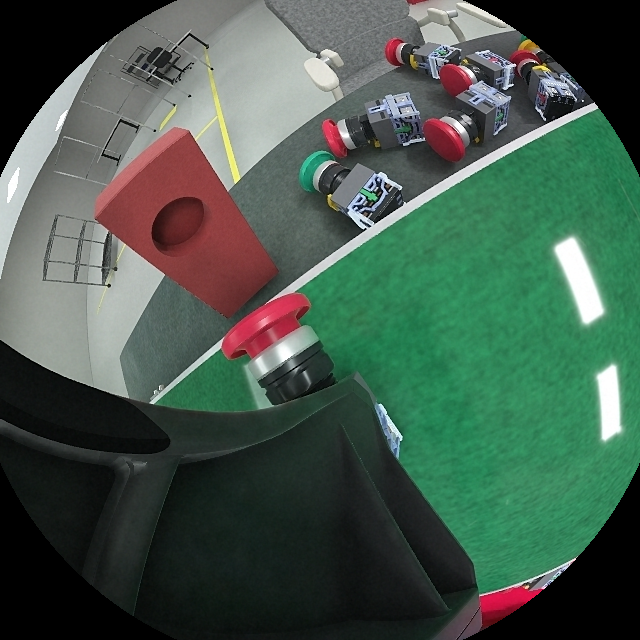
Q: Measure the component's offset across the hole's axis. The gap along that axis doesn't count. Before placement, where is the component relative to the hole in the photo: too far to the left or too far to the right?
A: It's too far to the right.

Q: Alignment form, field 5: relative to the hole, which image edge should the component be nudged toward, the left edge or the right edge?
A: Left edge

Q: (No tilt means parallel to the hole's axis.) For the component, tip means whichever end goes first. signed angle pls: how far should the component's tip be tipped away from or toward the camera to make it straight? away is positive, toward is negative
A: +19°

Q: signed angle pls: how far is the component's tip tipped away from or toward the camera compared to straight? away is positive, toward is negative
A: -19°

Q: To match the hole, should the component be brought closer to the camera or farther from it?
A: Closer
